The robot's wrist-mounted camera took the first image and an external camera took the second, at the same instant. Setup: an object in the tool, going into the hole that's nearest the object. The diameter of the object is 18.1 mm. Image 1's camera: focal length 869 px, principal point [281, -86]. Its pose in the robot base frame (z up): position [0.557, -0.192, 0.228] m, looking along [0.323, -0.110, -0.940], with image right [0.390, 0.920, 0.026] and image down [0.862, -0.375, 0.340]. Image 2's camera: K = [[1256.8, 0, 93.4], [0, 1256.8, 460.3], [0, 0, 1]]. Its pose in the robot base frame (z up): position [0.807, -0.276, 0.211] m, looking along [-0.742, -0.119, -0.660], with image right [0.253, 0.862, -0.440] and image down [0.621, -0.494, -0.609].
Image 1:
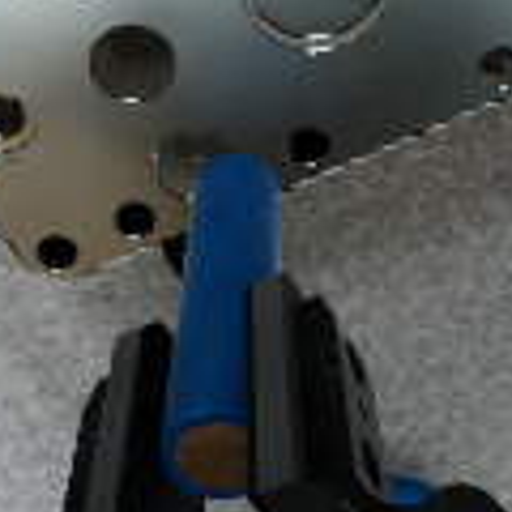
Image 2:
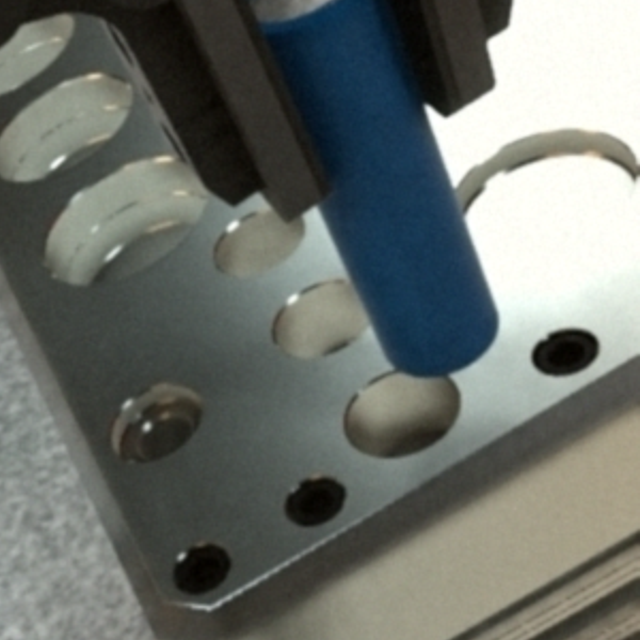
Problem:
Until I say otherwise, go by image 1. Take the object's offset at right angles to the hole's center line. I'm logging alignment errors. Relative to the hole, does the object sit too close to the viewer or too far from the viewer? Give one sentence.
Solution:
It sits too close to the viewer.

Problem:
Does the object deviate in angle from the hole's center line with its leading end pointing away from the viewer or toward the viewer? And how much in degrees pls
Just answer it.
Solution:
0°

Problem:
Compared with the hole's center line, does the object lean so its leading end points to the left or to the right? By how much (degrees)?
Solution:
Right, 1°

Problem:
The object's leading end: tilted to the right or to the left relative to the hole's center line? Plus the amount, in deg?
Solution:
Right, 1°
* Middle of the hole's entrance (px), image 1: [195, 165]
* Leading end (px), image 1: [236, 186]
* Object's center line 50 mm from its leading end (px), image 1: [225, 380]
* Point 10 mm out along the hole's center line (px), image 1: [192, 193]
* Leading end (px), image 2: [441, 336]
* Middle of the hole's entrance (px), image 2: [401, 411]
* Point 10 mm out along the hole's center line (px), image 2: [383, 371]
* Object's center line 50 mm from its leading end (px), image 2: [336, 75]
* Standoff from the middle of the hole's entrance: 11.6 mm
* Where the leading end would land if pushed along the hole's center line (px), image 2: [460, 385]
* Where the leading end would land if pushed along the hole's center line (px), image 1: [237, 154]
